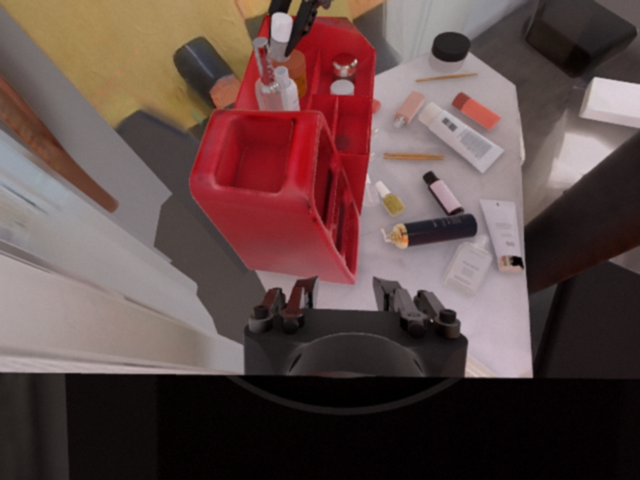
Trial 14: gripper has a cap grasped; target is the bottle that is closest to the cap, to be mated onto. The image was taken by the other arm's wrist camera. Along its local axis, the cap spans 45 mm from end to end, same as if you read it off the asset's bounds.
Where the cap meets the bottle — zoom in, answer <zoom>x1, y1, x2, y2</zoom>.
<zoom>230, 0, 330, 100</zoom>
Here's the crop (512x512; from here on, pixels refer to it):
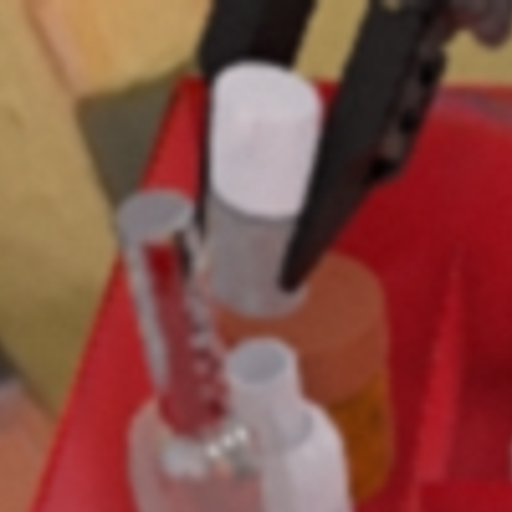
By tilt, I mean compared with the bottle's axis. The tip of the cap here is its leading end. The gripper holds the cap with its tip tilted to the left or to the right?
The tip is tilted to the left.
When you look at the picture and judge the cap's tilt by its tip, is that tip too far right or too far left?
The tip is too far left.
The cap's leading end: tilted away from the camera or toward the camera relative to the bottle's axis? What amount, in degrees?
Toward, 2°
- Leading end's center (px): (254, 290)
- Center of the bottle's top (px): (257, 363)
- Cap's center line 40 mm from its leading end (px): (266, 112)
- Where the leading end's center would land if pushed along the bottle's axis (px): (267, 370)
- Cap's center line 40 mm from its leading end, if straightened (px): (225, 116)
